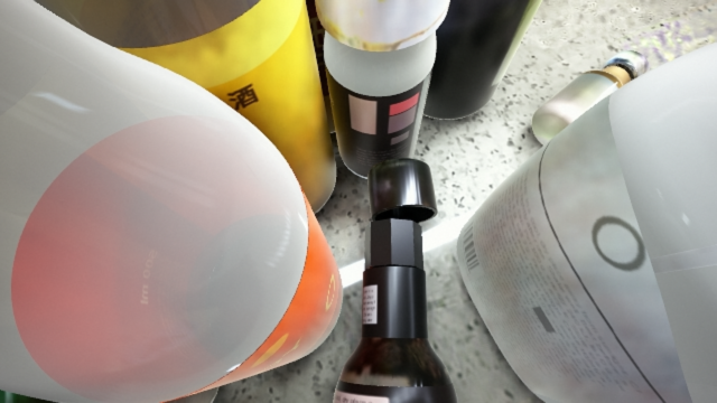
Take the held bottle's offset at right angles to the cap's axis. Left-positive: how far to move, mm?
-6 mm

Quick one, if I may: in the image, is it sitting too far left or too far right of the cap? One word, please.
left

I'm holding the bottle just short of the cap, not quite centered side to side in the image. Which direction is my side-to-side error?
Leftward.

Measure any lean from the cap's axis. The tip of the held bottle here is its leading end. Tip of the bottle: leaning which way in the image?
Right
